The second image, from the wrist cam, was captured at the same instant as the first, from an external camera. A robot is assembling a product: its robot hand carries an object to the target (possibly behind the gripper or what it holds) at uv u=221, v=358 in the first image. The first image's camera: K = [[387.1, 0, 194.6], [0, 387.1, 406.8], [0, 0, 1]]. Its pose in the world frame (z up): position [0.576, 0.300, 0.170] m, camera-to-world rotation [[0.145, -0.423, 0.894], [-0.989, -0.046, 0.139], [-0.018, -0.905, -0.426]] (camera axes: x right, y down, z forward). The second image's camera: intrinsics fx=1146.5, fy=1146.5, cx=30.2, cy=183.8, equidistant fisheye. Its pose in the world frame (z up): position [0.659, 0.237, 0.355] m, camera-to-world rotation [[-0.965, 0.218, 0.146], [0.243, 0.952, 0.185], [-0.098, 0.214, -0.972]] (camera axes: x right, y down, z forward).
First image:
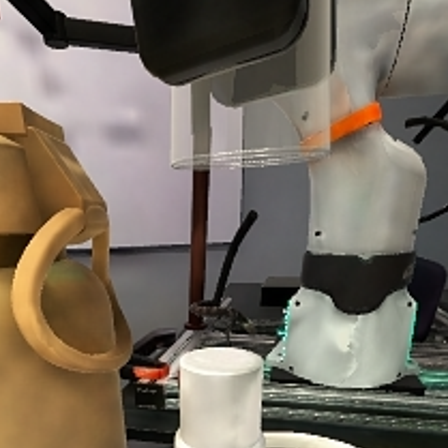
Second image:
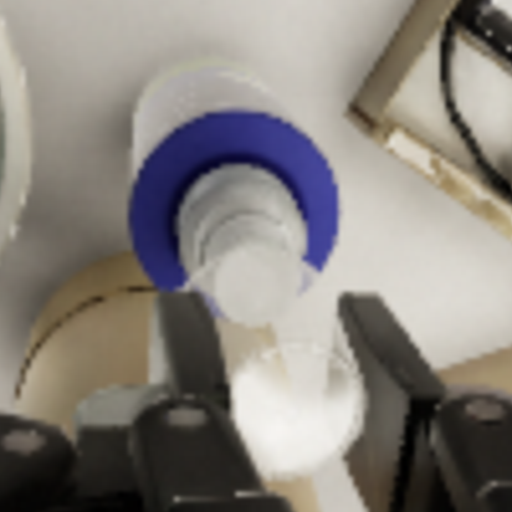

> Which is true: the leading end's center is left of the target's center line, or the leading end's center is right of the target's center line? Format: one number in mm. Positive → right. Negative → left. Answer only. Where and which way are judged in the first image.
4.3
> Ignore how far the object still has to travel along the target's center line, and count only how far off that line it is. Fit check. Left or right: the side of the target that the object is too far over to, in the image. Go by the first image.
Right
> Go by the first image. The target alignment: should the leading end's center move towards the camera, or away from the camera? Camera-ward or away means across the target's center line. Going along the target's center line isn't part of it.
Towards
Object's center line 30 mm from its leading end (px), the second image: (287, 403)
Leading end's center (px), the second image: (252, 327)
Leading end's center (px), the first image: (248, 163)
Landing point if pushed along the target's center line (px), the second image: (236, 266)
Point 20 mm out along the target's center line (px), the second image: (266, 317)
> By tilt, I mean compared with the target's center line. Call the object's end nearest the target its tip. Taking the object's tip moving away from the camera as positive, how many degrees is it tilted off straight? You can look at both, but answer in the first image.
3.9°
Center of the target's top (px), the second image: (256, 283)
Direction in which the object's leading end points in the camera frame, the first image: [0.06, 0.87, 0.48]
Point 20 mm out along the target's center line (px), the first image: (222, 255)
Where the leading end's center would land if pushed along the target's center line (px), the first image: (241, 354)
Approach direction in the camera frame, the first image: [0.02, 0.90, 0.43]
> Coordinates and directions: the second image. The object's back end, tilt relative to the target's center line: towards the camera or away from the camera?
Away
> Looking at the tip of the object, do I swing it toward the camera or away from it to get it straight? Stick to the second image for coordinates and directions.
Away
